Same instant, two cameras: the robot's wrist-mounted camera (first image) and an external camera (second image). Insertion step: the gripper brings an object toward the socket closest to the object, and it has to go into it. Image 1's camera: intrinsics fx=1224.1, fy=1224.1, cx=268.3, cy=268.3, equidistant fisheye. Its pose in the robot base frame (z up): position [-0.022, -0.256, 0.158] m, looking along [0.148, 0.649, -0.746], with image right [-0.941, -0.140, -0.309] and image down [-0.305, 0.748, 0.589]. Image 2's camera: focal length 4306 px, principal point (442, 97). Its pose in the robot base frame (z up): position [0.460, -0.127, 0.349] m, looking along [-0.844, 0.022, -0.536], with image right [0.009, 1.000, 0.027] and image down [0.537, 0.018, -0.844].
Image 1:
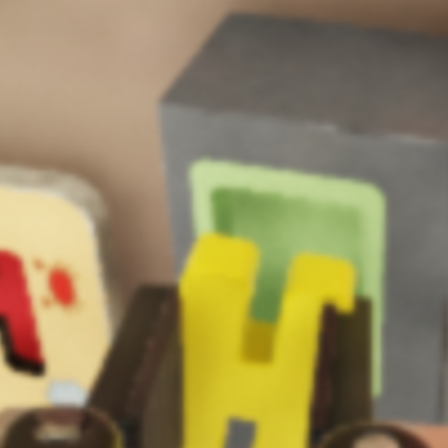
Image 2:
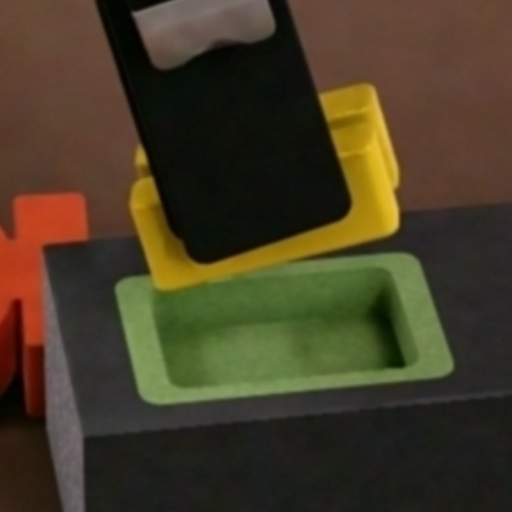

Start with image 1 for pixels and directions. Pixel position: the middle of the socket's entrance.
(288, 286)
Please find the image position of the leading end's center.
(258, 348)
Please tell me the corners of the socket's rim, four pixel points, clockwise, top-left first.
(209, 184), (364, 207), (362, 380), (223, 354)
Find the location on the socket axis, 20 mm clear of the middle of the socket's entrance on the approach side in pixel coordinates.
(245, 372)
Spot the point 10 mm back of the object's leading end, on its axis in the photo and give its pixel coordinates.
(250, 382)
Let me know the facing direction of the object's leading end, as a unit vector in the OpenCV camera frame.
[0.09, -0.40, 0.91]
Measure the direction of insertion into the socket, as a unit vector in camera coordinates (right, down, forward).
[0.31, -0.59, 0.75]
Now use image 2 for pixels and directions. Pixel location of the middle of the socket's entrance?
(282, 326)
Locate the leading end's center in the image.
(279, 229)
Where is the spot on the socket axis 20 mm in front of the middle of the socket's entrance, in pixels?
(283, 199)
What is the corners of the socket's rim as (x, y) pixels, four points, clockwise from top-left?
(145, 288), (389, 265), (422, 365), (170, 390)
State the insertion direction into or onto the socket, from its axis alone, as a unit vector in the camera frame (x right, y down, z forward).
[-0.03, 0.84, 0.54]
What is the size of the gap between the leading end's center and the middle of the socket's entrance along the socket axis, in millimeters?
15.2 mm
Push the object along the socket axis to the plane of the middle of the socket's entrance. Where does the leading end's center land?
(278, 325)
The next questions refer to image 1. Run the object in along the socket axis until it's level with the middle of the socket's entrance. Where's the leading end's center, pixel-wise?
(290, 283)
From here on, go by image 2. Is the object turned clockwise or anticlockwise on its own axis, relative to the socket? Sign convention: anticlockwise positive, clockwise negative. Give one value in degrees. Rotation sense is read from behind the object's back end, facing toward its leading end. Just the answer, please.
-9
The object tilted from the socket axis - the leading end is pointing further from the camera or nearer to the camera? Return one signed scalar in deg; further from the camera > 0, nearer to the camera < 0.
-10
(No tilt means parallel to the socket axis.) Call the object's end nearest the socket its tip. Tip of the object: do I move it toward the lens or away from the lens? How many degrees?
Away from the lens, 10°
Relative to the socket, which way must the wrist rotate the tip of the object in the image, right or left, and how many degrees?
Left, 16 degrees
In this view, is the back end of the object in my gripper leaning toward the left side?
Yes
